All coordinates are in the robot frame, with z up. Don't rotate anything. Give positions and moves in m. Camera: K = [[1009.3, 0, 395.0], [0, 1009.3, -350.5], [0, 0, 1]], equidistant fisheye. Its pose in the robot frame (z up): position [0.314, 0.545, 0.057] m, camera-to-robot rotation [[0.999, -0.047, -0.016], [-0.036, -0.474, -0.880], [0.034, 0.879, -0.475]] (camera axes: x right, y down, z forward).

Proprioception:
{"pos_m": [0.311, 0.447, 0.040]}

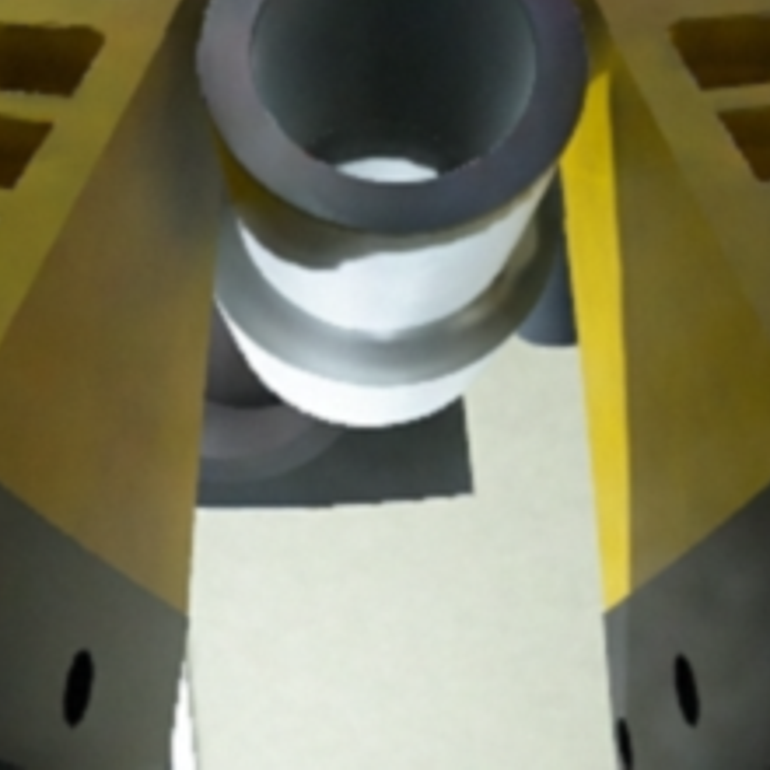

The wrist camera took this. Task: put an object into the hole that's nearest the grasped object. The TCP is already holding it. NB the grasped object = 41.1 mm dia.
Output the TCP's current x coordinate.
0.311
